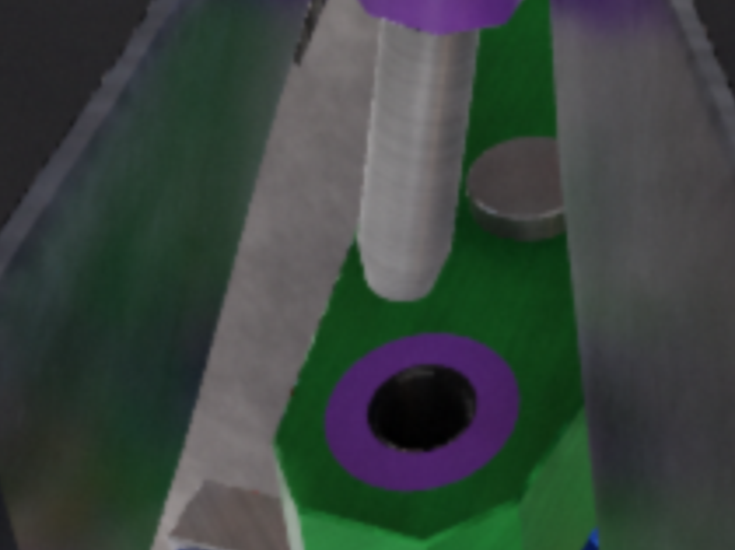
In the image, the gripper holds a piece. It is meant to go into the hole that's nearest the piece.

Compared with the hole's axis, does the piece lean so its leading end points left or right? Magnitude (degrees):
Left, 12°
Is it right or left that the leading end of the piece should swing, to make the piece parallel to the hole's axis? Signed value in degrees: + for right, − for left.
12
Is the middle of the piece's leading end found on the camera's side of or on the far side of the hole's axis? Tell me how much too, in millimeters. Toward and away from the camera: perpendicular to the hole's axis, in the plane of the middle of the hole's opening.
Camera's side, 3 mm
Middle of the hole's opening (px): x=422, y=408
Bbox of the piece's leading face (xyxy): [361, 252, 438, 307]
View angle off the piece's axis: 49°
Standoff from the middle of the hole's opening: 17 mm
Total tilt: 13°
